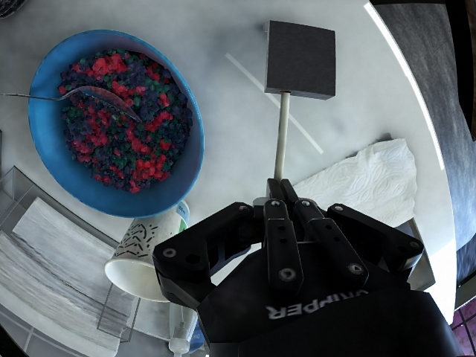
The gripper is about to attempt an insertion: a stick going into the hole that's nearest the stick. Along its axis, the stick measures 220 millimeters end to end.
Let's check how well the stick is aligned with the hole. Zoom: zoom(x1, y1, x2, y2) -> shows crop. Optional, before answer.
zoom(230, 50, 330, 150)
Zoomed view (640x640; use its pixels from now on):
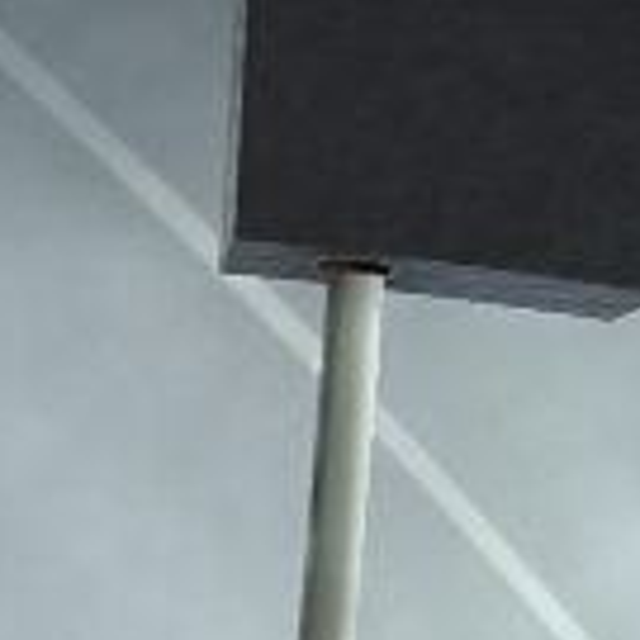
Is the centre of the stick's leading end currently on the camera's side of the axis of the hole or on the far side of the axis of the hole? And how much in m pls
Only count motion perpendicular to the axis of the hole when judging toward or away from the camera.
Hard to tell from this view: probably between 0.0070 m to the camera's side and 0.0040 m to the far side. A closer look or another angle would help.
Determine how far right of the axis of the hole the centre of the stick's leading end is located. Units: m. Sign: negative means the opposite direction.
0.0002
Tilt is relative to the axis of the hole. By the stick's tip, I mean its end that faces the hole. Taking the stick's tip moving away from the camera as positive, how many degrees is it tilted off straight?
-14°
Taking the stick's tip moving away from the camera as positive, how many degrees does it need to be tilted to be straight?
14°
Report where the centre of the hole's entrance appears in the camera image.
(354, 268)
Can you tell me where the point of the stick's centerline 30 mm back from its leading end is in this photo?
(333, 551)
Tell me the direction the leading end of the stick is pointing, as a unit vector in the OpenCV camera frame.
[0.03, -0.92, -0.40]
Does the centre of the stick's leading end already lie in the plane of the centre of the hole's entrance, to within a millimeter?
yes
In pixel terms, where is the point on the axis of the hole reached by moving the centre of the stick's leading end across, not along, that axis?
(353, 273)
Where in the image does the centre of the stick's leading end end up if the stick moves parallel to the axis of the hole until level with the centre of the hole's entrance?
(355, 264)
